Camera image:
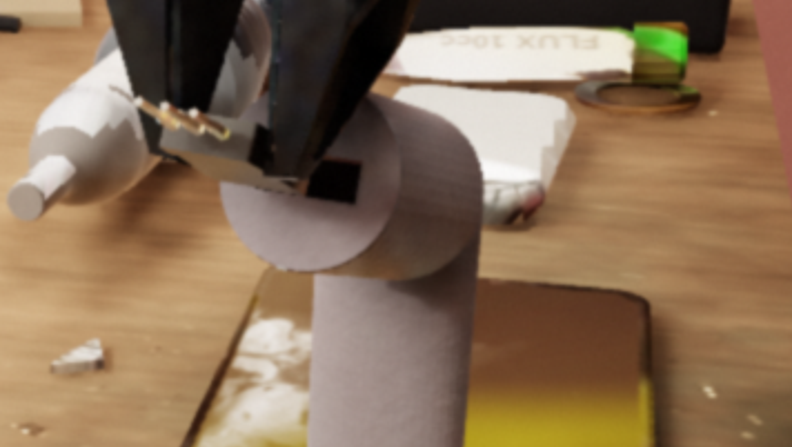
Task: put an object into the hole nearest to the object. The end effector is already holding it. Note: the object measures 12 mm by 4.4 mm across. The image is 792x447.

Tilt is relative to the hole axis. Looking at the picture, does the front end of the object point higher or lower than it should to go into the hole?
lower

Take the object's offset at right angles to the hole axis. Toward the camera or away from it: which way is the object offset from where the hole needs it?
Away

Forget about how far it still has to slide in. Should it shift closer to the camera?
Yes
